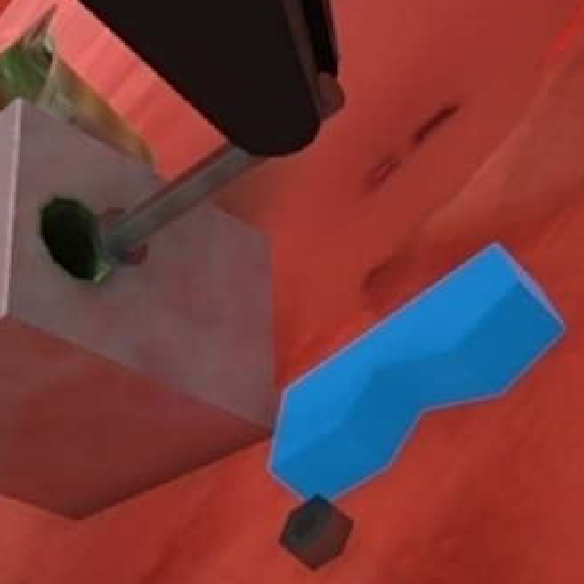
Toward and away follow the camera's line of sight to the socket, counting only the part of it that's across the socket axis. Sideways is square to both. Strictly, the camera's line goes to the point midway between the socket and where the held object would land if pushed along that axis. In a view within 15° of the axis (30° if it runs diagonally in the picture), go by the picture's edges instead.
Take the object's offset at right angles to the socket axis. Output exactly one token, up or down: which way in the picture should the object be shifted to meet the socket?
up
